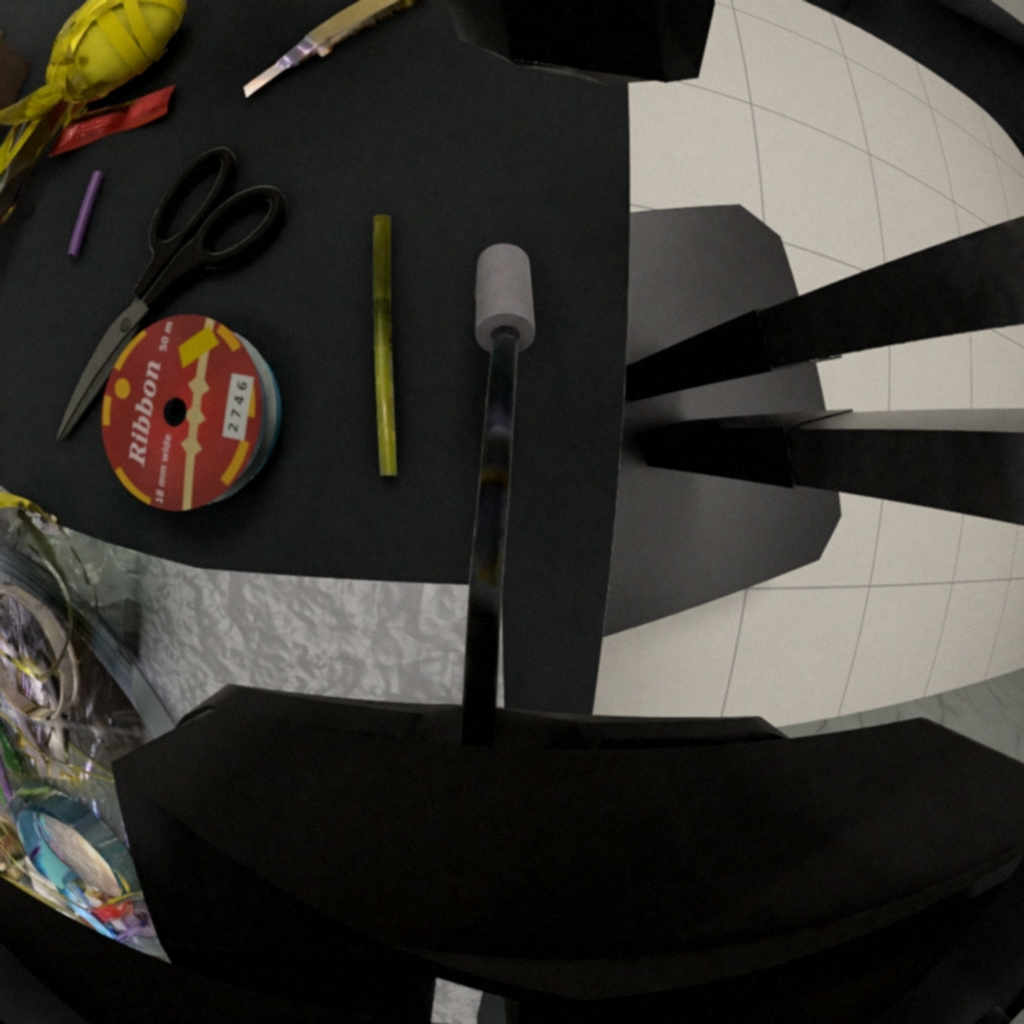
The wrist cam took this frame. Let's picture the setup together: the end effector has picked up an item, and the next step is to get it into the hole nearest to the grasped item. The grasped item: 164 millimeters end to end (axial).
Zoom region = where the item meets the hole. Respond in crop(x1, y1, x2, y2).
crop(450, 310, 570, 430)
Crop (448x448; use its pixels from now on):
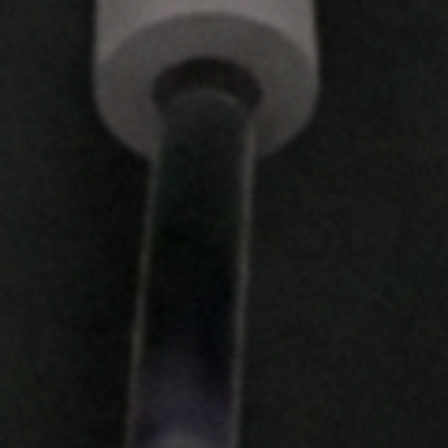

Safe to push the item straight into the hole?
Not yet. Tilt the item's tail end 4° right and 3° to the near side, pivoting on its leading end. Move the item 0.5 mm to the near side. Then push it straight in.

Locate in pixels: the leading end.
x=206, y=110

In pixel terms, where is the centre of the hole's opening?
x=206, y=93

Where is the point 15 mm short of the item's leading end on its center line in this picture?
x=195, y=251

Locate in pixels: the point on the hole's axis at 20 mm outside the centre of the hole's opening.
x=211, y=273

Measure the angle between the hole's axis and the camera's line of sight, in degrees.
43

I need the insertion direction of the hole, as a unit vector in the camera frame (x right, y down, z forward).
[-0.03, -0.89, 0.45]

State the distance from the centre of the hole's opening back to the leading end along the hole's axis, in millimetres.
1.6

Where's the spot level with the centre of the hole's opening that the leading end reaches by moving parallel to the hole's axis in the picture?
x=205, y=97

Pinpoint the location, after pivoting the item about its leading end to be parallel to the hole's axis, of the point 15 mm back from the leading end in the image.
x=209, y=245
